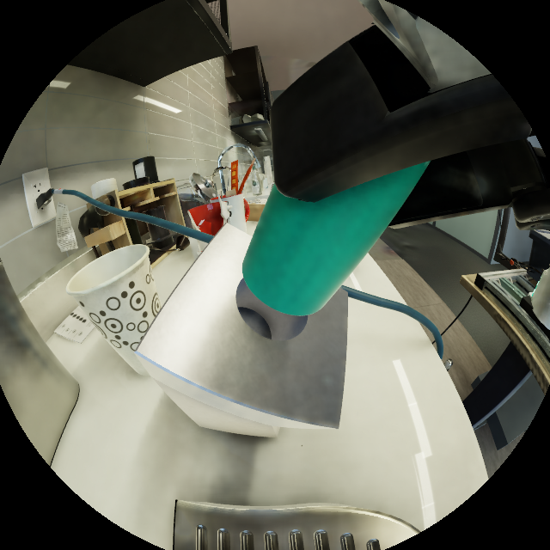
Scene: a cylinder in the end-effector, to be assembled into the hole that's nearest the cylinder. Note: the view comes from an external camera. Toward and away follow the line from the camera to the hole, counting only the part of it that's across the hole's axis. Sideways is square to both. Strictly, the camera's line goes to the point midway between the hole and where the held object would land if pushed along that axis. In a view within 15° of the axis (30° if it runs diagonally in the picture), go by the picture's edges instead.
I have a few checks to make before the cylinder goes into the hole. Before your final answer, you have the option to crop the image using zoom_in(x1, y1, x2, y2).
zoom_in(170, 140, 440, 410)
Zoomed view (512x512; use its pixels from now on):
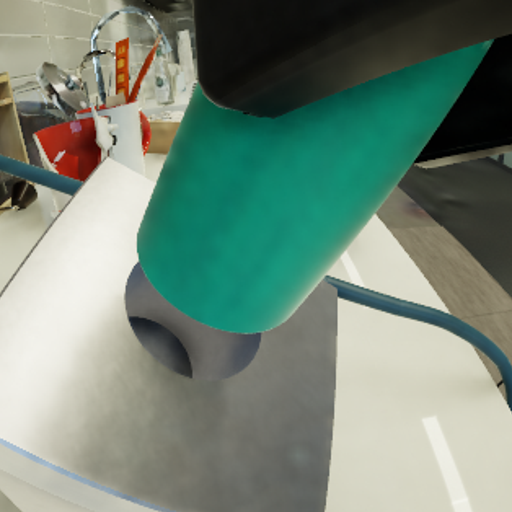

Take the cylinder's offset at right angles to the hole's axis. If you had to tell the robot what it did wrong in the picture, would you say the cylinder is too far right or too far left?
I'd say it's too far left.

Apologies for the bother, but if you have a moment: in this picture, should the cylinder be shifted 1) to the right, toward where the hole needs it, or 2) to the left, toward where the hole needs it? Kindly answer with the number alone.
1

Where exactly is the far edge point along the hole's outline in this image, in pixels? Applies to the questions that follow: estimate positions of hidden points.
(232, 269)

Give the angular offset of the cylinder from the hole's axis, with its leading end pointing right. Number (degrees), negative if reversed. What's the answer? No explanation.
+9

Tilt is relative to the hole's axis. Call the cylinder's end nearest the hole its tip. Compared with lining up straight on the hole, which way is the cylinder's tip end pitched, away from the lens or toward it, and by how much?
Toward the lens, 4°

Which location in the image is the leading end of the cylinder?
(220, 261)

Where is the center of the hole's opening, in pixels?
(198, 308)

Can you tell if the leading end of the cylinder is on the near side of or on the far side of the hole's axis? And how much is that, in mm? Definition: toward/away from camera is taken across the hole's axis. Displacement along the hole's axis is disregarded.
4.9 mm to the near side

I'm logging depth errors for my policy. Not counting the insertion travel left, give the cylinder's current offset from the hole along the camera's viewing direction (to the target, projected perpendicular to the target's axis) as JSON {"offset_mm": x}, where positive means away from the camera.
{"offset_mm": -4.9}

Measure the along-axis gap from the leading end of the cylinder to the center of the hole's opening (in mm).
18.9

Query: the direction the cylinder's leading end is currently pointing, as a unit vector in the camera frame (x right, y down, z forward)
[-0.36, 0.69, 0.63]
